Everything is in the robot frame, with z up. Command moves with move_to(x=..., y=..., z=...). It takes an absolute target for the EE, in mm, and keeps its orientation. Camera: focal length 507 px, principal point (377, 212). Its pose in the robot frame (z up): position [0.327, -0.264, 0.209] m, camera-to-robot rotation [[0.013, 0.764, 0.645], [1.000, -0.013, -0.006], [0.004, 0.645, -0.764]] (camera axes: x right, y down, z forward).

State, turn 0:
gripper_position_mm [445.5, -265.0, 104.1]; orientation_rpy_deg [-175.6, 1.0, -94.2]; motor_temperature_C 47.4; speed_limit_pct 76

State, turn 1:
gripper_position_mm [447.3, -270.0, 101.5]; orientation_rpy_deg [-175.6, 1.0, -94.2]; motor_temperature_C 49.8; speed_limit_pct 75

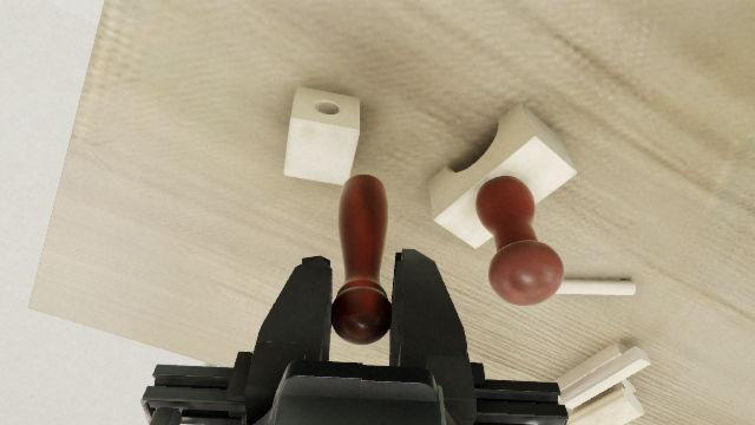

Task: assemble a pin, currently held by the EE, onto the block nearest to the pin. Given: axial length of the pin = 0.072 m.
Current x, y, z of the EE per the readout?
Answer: [447.3, -270.0, 101.5]

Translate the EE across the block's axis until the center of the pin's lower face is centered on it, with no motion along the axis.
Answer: move_to(x=442.5, y=-288.5, z=101.5)

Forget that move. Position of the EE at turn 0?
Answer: [445.5, -265.0, 104.1]
